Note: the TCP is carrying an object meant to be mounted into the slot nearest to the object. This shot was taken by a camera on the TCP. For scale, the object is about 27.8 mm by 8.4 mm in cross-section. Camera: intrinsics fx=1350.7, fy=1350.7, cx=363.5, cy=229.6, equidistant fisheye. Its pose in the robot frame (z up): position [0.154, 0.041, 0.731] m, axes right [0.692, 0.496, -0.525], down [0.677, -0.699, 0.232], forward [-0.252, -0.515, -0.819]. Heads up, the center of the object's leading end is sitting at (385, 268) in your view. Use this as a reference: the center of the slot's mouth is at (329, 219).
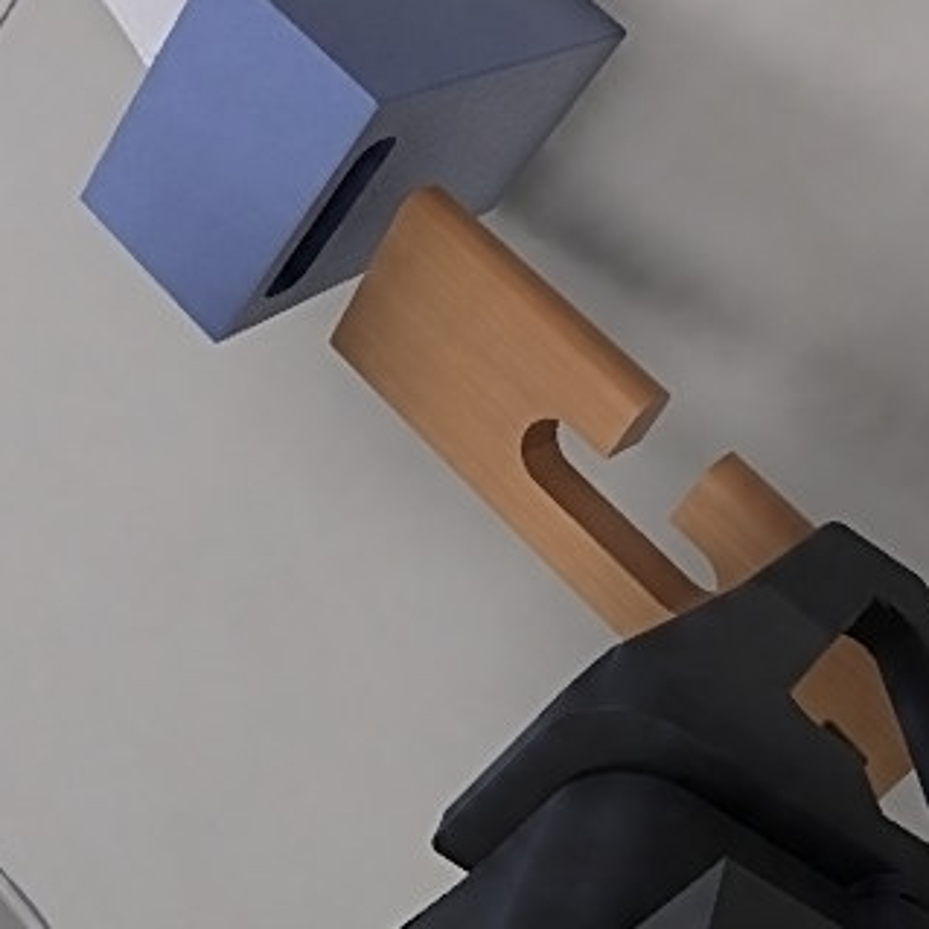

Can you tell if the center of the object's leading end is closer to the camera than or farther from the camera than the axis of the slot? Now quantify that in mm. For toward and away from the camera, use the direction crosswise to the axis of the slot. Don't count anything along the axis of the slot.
Farther, 8.2 mm

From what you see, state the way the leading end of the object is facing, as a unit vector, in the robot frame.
[-0.98, -0.13, -0.18]

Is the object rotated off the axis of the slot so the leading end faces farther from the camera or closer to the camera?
Farther

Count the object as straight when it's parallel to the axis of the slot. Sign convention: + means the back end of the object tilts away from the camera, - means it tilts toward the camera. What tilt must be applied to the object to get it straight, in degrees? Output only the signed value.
+13

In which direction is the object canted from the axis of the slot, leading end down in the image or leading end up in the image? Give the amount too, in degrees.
Down, 1 degree

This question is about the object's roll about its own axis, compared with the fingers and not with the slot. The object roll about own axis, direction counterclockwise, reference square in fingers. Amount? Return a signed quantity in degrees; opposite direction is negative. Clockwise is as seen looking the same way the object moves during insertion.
+1

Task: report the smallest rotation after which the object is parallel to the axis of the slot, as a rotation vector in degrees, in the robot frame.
[0, 10, -7]

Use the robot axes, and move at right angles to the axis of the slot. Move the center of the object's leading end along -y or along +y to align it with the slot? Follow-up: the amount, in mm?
+y, 4.0 mm

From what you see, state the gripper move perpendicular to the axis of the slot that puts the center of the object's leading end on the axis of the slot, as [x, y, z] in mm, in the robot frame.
[0.0, 4.0, 7.2]

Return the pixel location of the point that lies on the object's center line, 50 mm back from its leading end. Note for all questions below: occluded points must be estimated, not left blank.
(656, 528)

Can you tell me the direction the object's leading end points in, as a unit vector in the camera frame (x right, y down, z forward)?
[-0.64, -0.61, 0.46]

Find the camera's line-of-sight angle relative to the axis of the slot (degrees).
74 degrees

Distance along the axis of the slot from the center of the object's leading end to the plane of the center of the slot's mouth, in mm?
7.9 mm

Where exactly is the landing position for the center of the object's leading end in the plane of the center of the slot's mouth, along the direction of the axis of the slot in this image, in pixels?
(344, 228)
